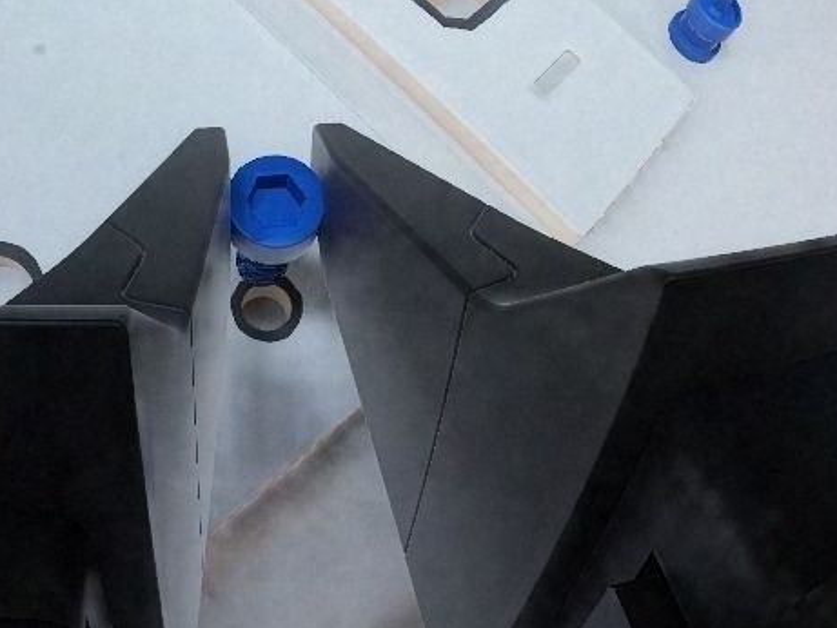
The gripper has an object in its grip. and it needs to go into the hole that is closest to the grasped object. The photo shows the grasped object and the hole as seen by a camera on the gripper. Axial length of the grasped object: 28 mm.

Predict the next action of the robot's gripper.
Shift the object 2.7 mm right and 3.1 mm to the near side. Then guide it straight in.
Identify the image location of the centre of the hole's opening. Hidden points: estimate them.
x=266, y=306
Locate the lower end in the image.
x=261, y=262
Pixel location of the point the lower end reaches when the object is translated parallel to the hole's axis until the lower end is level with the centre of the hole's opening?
x=256, y=286
